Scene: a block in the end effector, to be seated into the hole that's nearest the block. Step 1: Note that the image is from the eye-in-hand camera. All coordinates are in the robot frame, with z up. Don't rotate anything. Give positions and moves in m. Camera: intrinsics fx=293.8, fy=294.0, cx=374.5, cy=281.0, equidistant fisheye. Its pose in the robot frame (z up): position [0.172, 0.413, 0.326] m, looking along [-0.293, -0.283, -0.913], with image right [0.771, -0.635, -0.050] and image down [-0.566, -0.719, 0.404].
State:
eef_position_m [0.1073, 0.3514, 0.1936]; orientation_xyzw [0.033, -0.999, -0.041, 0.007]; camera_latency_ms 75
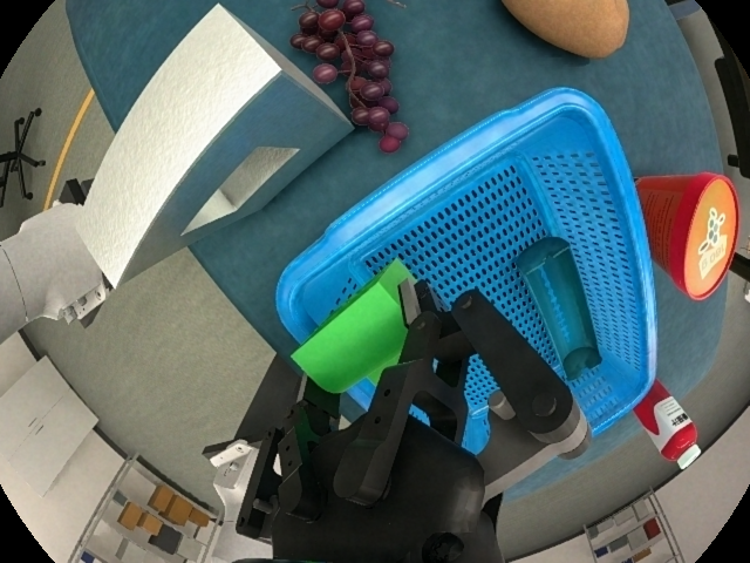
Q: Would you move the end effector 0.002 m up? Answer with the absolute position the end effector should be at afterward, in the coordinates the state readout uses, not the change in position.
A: [0.1073, 0.3514, 0.1956]

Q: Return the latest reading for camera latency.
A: 75 ms
